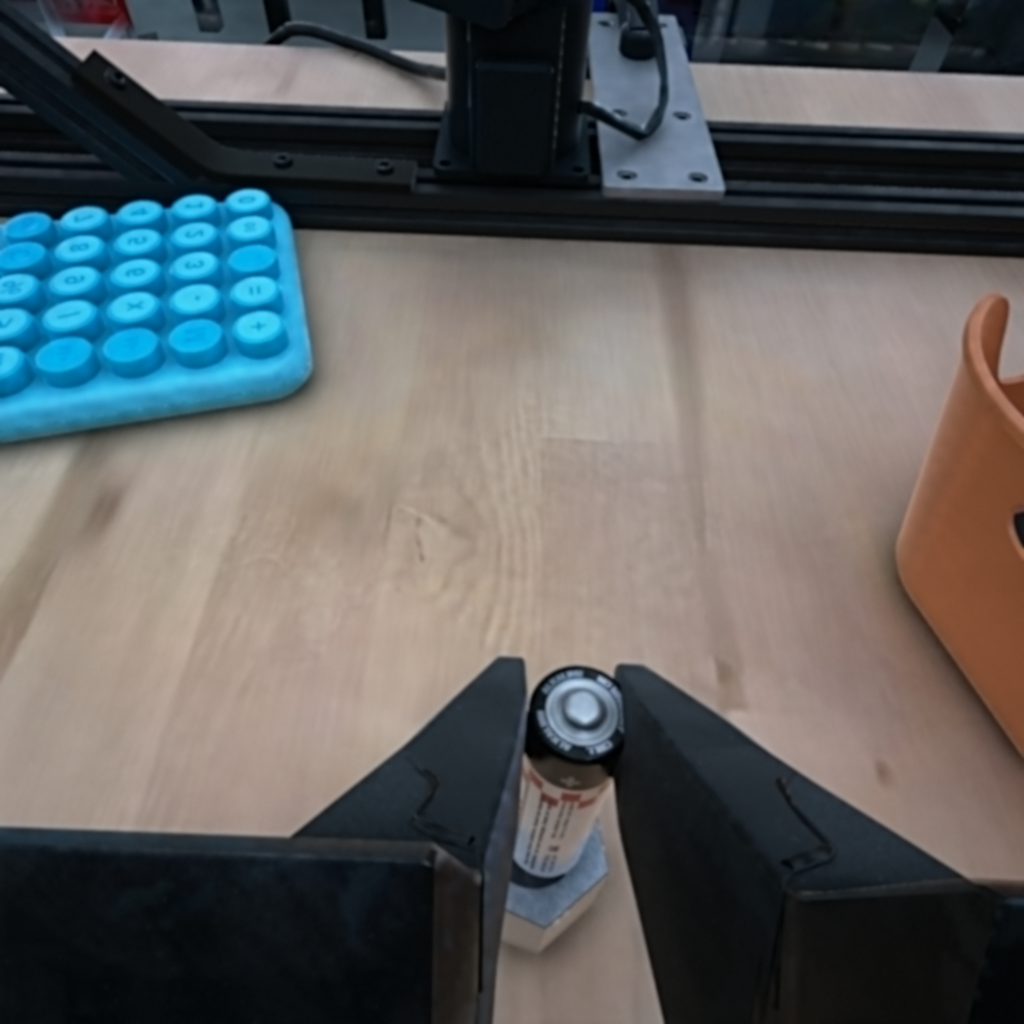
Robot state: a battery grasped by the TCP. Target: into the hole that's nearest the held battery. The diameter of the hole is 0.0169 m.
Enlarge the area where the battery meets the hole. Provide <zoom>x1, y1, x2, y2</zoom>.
<zoom>390, 670, 670, 950</zoom>
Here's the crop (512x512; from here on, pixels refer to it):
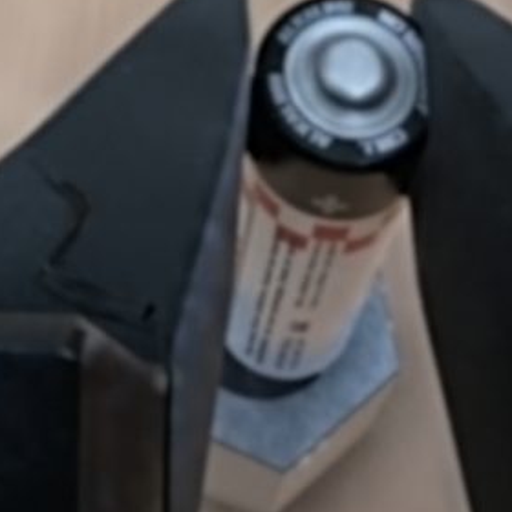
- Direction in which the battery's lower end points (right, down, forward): [-0.07, 0.66, 0.74]
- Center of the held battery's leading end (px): [283, 303]
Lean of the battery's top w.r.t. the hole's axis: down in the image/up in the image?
Up
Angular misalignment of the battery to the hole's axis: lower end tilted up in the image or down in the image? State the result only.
Down
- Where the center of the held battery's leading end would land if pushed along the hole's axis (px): [280, 316]
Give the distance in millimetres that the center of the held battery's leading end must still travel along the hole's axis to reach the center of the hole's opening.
Can't tell exactly from nearly end-on: probably 2 to 18 mm. A side view would help.
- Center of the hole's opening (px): [261, 309]
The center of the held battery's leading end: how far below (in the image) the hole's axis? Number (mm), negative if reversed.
0.7
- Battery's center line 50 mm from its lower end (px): [353, 67]
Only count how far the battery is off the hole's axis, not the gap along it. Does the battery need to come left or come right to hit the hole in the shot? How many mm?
Left, 1.9 mm
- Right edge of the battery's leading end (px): [354, 305]
